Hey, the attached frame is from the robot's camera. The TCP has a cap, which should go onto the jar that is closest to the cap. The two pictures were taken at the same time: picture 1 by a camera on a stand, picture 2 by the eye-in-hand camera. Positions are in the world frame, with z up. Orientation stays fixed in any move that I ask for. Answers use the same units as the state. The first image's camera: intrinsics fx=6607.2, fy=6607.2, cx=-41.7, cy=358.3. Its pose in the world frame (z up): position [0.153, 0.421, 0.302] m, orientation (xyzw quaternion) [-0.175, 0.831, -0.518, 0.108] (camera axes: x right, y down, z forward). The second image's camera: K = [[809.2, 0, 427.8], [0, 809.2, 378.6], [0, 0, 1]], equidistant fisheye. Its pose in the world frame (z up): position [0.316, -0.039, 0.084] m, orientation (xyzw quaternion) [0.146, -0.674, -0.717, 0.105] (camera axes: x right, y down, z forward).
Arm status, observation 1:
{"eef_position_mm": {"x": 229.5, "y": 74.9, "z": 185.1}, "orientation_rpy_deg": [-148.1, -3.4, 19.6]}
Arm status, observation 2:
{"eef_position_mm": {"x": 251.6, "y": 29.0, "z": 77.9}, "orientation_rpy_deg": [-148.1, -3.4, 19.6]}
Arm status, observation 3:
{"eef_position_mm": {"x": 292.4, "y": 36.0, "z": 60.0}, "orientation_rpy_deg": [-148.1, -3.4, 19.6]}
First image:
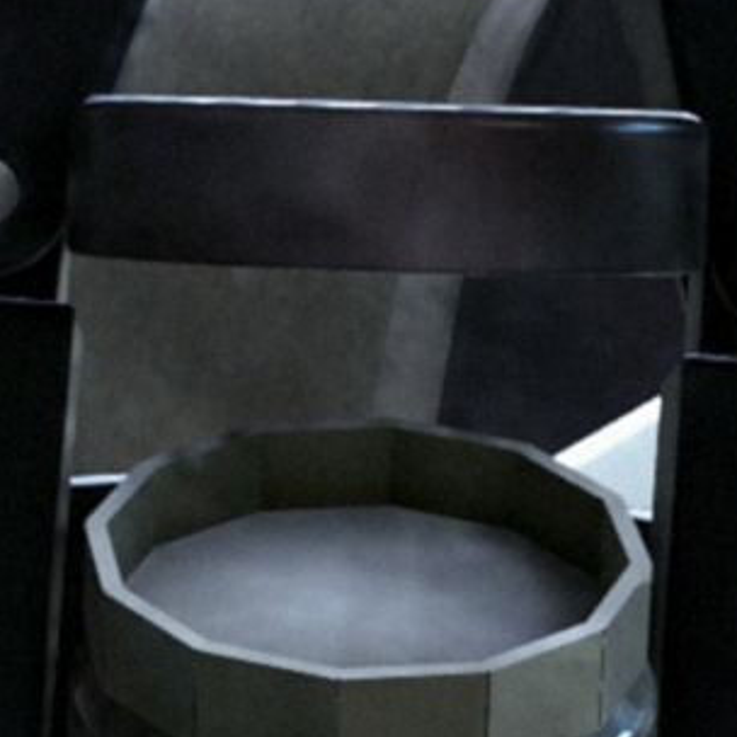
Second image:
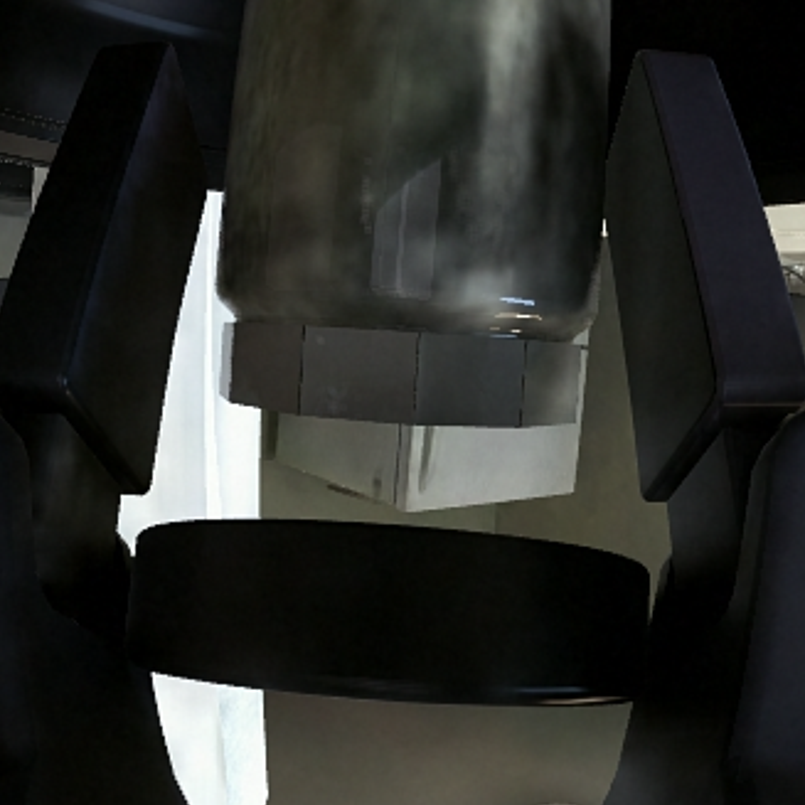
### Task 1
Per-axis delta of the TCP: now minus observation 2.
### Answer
{"x": 40.8, "y": 7.0, "z": -17.9}

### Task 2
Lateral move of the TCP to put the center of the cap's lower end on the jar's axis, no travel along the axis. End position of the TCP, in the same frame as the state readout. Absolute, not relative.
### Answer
{"x": 287.0, "y": 52.9, "z": 60.0}

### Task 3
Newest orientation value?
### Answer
[-148.1, -3.4, 19.6]
